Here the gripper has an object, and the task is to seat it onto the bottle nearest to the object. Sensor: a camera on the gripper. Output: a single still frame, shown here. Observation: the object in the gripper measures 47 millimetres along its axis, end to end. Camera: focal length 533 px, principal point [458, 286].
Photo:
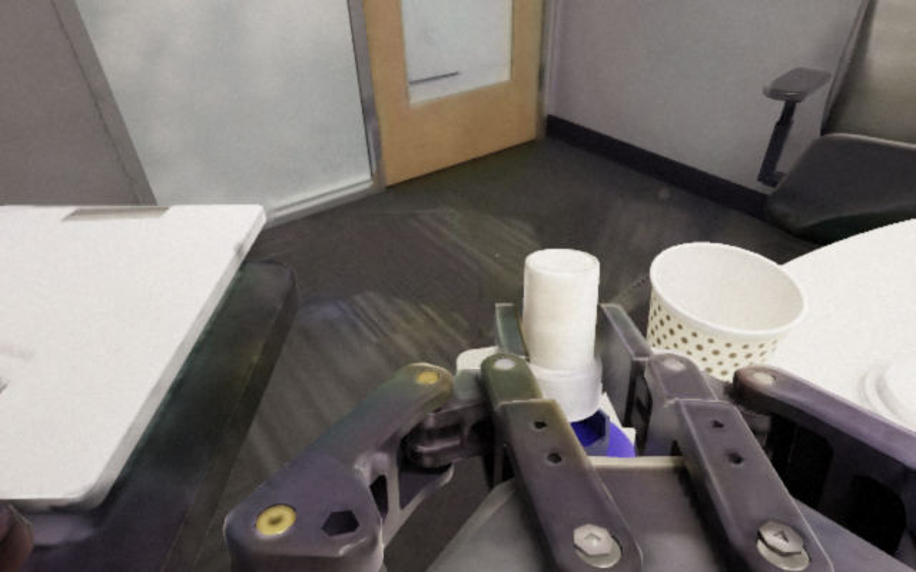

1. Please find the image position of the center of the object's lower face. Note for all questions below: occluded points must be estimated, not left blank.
[554, 396]

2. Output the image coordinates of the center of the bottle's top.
[577, 422]

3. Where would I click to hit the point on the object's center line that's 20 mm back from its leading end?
[557, 341]

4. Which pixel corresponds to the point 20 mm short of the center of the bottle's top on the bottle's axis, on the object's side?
[583, 381]

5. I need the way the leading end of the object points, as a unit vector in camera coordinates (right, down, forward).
[0.02, 0.92, 0.38]

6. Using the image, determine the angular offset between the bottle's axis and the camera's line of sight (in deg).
40°

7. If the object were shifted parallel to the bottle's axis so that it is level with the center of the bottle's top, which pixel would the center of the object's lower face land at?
[551, 427]

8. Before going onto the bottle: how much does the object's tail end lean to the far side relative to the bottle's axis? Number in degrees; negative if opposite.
13

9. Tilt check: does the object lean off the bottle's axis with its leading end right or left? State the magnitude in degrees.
right, 3°

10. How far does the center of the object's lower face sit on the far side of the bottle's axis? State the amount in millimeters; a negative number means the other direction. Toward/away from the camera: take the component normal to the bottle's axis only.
-4.6

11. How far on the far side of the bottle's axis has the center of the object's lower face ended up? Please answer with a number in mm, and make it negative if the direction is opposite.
-4.6

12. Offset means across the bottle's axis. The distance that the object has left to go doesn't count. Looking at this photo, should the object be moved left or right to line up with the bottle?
It should be moved right.

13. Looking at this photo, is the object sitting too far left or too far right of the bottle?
It's sitting too far left.
